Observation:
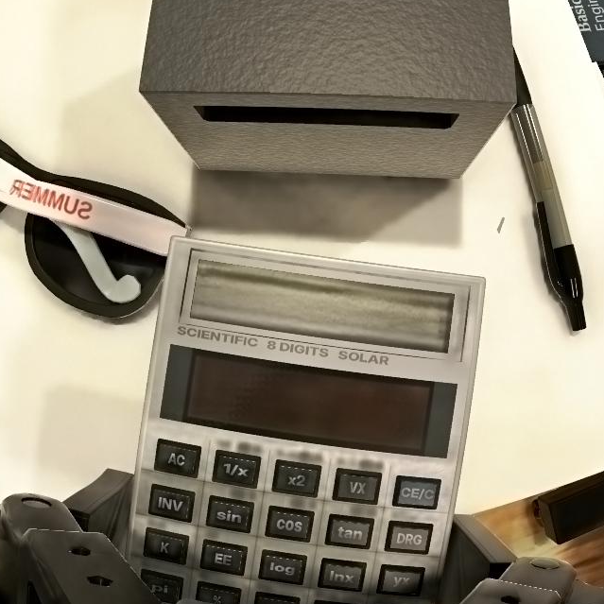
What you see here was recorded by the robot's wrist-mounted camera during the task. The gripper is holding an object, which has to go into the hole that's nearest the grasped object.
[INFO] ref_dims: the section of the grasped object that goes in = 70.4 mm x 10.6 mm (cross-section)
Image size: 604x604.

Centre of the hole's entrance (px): [326, 116]
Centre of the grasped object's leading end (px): [328, 259]
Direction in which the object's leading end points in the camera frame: [0.14, -0.97, 0.22]
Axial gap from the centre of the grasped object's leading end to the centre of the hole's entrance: 42.9 mm
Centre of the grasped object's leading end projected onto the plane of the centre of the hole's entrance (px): [335, 81]
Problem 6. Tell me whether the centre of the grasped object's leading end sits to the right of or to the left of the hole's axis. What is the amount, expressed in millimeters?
2.0 mm right
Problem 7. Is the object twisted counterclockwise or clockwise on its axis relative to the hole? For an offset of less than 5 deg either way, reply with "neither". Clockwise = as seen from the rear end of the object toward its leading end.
neither
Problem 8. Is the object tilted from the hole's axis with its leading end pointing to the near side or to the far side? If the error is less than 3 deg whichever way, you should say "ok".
ok
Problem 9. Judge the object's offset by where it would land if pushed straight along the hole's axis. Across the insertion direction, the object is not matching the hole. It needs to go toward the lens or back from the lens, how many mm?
Back from the lens, 25.2 mm.
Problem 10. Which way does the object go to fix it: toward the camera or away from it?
Away from the camera, 25.2 mm.
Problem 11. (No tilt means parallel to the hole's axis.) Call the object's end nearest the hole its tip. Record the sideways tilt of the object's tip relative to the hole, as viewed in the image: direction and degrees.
Right, 5.2°
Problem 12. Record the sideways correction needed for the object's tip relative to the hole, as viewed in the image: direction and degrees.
Left, 5.2°
